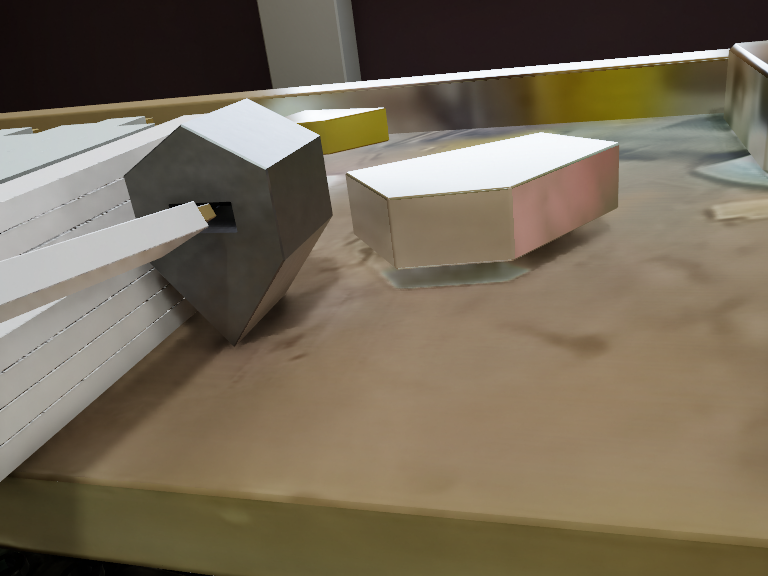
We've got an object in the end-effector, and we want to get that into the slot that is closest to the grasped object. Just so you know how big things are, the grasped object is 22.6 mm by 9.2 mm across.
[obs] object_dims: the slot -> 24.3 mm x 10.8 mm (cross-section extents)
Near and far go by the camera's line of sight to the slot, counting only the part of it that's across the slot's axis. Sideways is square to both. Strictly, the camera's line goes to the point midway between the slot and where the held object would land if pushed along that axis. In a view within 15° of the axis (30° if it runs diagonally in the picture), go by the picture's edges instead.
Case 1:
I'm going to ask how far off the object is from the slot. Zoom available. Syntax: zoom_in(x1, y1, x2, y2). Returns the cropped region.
zoom_in(10, 90, 290, 370)
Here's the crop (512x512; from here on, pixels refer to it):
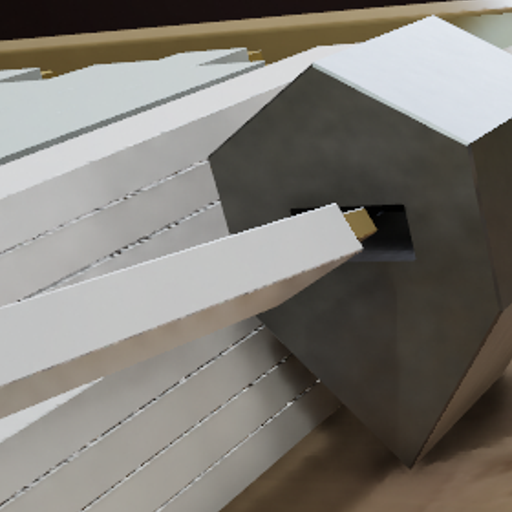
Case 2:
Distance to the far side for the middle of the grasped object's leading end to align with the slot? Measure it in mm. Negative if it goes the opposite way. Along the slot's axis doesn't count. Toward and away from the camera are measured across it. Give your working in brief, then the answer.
Leading end at (327, 247), slot at (352, 234)
Gap along the axis ≈ 8.2 mm
Pushed straight in, it lands at (351, 232)
Its miss has a component of 0.4 px to the far side
Scale that way ≈ 4.36 px/mm
Offset = 0.4 / 4.36 = 0.1 mm
So: -0.1
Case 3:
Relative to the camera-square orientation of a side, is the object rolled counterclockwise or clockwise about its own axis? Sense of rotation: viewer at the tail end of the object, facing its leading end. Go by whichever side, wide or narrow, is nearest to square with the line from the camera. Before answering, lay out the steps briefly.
Across its leading end, its midline runs from (320, 236) to (334, 259)
Square to the camera, that would run from (322, 235) to (333, 260)
So it's rolled about 11° counterclockwise
So: counterclockwise
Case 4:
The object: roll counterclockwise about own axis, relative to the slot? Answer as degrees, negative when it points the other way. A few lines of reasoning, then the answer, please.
Across its leading end, its midline runs from (320, 236) to (334, 259)
Matched to the slot, that would run from (325, 234) to (330, 260)
So it's rolled about 27° counterclockwise
So: 27
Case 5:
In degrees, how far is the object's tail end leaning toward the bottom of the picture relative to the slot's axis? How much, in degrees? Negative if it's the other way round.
-8
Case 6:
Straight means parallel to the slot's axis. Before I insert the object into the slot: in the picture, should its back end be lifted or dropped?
Dropped
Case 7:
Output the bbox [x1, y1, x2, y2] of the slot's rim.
[289, 204, 416, 262]
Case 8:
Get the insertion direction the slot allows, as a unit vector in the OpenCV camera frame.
[0.28, -0.42, 0.86]
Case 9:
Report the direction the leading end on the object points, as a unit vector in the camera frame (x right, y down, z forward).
[0.33, -0.29, 0.90]
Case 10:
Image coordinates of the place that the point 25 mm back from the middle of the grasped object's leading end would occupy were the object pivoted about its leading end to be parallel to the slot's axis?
(247, 299)
